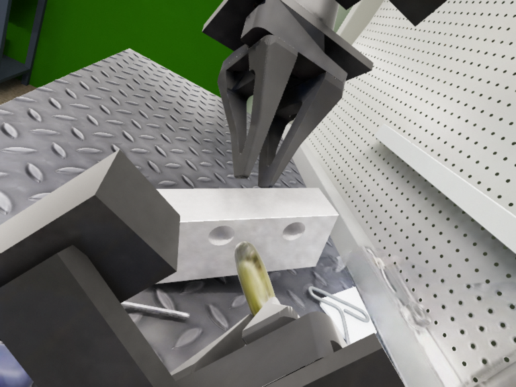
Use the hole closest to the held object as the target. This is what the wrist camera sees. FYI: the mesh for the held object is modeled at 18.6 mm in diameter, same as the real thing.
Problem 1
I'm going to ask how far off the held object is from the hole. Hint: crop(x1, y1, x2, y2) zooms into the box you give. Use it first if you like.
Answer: crop(170, 190, 310, 330)
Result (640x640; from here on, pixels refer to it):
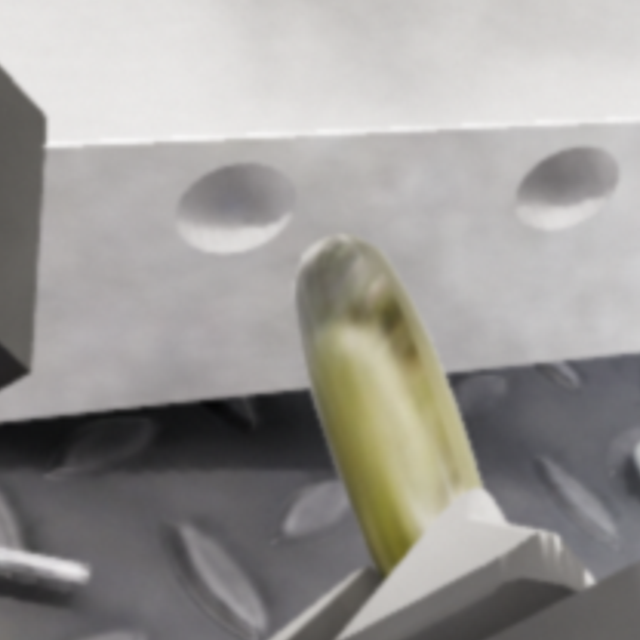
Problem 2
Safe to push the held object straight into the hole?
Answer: Not yet. Tilt the held object's back end 9.1° toward the viewer, pivoting on its leading end. Shift the held object 0.0122 m to the left. Then slide it straight in.
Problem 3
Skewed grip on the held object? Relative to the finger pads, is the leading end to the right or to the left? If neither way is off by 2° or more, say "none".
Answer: none
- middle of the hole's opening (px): (236, 209)
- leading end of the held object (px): (333, 254)
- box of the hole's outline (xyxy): [174, 163, 296, 253]
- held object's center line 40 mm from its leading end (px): (418, 494)
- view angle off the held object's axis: 58.0°
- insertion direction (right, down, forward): [-0.29, -0.59, 0.75]
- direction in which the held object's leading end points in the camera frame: [-0.32, -0.70, 0.64]
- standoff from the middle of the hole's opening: 0.0152 m
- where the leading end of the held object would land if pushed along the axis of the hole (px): (309, 186)
